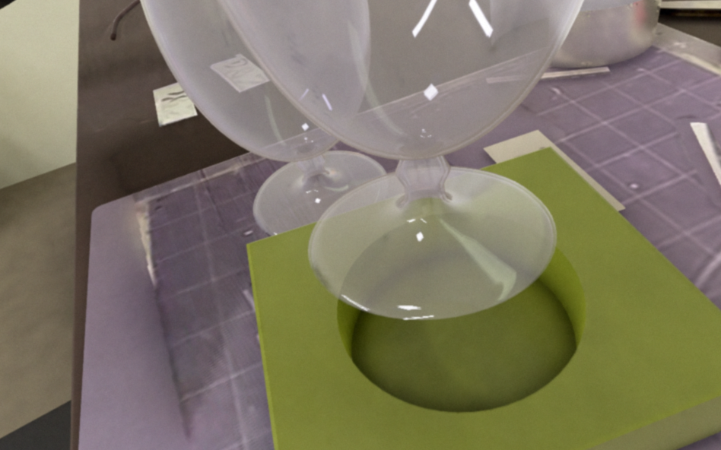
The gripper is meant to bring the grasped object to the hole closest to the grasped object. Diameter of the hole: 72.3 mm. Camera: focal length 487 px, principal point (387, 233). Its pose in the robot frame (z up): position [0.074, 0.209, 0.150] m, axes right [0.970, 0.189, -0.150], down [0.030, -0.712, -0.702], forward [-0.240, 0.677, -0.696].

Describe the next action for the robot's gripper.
Swing the grasped object's rear end 8 deg nearer to the camera, pivoting on its leading end. Shift the grasped object 5.8 mm to the right and 5.6 mm nearer to the camera. Then guide it straight in.
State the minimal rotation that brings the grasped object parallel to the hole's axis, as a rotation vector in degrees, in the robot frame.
[8, 0, 0]
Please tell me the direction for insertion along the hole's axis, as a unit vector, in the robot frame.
[0.00, 0.00, -1.00]
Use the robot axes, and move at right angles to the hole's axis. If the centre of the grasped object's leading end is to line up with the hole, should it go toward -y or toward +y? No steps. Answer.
-y
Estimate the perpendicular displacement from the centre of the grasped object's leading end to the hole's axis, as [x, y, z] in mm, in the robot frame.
[6.8, -4.4, 0.0]
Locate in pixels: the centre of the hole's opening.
(455, 295)
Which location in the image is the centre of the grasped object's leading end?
(428, 231)
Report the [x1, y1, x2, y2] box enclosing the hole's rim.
[337, 212, 585, 411]
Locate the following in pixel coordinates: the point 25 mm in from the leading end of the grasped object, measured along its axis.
(421, 150)
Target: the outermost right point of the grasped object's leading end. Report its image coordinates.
(552, 220)
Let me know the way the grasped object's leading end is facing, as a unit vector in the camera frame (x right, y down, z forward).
[0.12, 0.79, 0.60]
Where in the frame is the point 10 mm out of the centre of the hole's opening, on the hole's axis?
(454, 273)
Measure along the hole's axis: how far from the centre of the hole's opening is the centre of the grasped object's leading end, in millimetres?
22.3 mm
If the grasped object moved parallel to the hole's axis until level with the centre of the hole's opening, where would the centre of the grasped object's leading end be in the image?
(435, 282)
